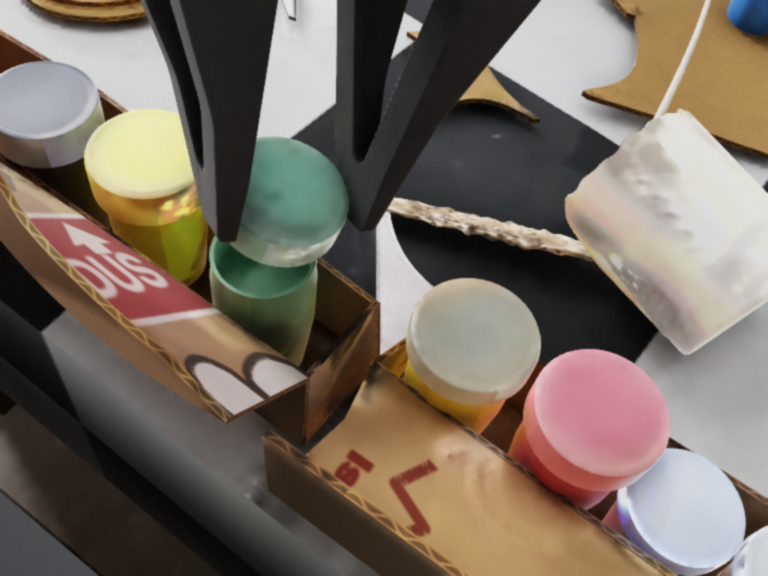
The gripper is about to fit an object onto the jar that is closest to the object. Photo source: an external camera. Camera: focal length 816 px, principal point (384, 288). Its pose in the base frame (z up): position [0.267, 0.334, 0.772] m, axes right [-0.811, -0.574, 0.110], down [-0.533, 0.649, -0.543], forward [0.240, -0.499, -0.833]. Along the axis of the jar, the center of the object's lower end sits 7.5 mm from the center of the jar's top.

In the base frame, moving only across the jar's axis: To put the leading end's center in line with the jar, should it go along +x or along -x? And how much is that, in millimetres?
-x, 2 mm

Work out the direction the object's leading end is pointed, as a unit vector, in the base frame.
[0.22, 0.09, -0.97]

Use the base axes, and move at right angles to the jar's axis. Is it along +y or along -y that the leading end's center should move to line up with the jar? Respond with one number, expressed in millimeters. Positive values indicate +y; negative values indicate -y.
+7

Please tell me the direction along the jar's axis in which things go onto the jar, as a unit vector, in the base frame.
[0.00, 0.00, -1.00]

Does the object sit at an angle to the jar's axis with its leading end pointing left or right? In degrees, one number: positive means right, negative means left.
-13

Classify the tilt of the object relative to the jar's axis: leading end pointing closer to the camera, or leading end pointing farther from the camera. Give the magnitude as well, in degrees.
farther, 4 degrees

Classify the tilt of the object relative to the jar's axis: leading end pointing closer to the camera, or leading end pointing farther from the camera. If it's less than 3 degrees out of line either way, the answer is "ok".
farther

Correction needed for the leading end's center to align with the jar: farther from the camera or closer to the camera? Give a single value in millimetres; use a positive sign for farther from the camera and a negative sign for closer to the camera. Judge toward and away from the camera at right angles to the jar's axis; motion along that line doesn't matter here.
-7

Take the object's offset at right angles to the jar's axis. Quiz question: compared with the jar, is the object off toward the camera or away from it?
Away from it

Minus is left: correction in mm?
-3 mm

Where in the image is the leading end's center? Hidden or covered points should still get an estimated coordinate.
(276, 211)

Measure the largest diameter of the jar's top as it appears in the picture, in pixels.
108 px

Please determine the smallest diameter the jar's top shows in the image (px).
87 px

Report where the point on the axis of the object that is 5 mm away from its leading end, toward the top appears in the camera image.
(281, 199)

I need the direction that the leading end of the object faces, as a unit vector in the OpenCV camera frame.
[-0.34, 0.47, 0.81]

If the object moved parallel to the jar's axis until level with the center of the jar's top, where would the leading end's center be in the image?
(276, 230)
